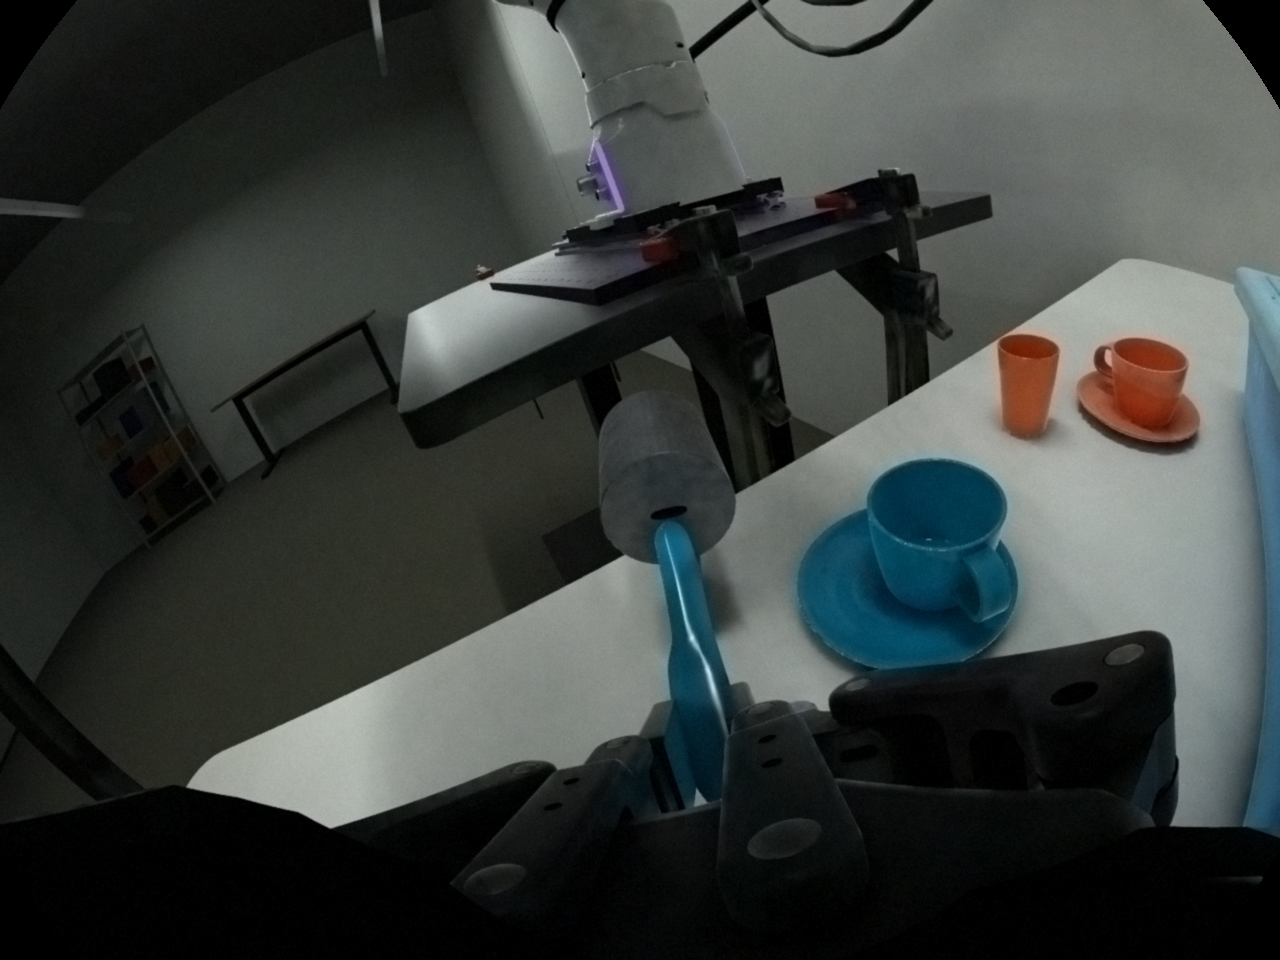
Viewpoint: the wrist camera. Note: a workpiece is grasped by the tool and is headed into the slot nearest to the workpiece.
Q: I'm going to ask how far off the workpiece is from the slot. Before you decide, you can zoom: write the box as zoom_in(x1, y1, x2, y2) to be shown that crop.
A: zoom_in(570, 490, 740, 660)
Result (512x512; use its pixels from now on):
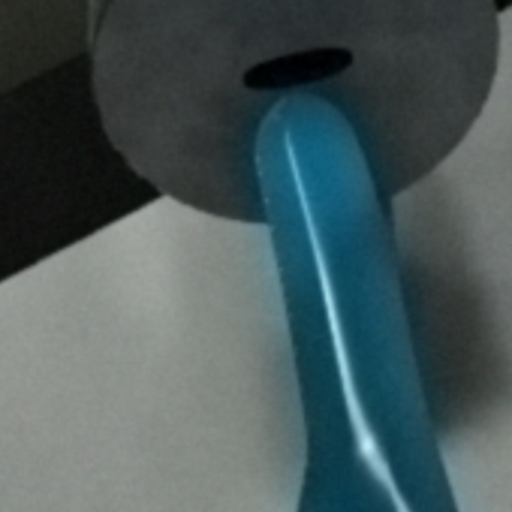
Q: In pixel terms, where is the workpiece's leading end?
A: (293, 98)
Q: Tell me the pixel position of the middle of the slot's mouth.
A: (298, 69)
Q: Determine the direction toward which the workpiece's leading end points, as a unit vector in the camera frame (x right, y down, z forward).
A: [-0.13, -0.67, 0.73]
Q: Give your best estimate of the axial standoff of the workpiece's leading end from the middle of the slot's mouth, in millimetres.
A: 2.8 mm
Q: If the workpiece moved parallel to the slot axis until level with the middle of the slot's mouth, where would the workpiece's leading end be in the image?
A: (291, 84)
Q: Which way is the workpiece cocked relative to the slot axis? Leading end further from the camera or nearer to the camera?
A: Nearer
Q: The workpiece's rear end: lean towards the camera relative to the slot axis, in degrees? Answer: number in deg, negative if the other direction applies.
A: -12
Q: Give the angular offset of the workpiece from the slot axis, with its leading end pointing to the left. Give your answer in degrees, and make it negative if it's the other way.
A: 1
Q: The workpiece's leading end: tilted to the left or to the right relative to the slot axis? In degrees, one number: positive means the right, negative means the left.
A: -1
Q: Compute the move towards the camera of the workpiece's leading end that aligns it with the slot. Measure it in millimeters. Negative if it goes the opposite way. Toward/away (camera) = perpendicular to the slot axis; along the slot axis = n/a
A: 1.9
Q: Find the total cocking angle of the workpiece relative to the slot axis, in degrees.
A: 12 deg
